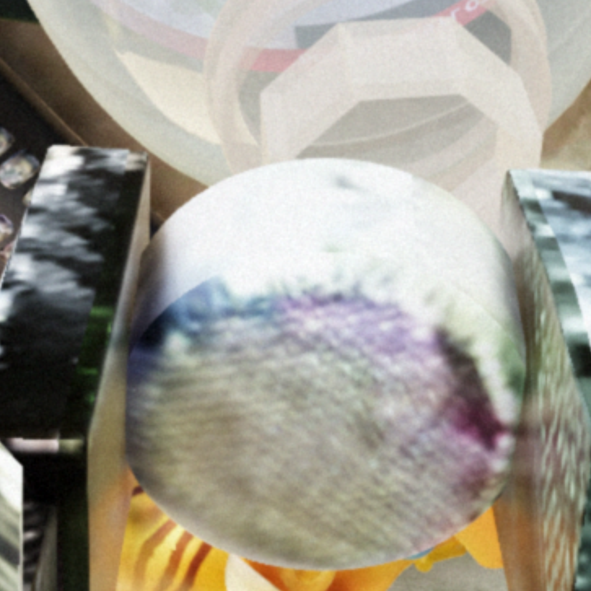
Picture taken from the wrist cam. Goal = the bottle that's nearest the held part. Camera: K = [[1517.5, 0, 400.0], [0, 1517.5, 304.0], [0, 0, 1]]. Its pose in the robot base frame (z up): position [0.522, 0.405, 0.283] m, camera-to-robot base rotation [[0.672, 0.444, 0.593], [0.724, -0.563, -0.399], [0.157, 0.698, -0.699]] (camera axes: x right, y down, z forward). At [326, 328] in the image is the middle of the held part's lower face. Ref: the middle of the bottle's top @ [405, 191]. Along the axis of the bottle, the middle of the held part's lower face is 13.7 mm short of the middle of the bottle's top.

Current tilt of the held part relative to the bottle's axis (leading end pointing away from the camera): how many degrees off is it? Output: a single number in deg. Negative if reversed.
+10
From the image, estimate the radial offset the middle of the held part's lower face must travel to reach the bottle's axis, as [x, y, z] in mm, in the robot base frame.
[5.6, 5.3, 0.0]
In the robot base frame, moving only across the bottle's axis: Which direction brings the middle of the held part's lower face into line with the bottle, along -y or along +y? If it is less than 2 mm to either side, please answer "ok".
+y
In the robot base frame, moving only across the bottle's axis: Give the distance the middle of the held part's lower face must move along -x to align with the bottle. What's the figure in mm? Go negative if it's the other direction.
-5.6
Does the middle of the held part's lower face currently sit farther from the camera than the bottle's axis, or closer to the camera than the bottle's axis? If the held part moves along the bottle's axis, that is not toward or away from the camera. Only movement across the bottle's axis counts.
Closer
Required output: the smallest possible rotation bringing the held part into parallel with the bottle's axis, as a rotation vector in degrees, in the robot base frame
[1, 11, 0]
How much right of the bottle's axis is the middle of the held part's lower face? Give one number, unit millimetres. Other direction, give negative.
-7.5
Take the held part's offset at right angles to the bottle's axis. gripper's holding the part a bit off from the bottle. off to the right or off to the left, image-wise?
to the left
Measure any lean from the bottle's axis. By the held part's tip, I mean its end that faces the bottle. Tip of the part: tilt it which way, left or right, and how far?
6° to the left
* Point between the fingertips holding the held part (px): [324, 301]
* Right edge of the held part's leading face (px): [523, 298]
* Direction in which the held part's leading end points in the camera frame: [-0.04, -0.59, 0.81]
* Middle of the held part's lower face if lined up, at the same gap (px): [438, 321]
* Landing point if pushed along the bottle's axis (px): [303, 196]
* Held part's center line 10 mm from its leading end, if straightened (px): [345, 441]
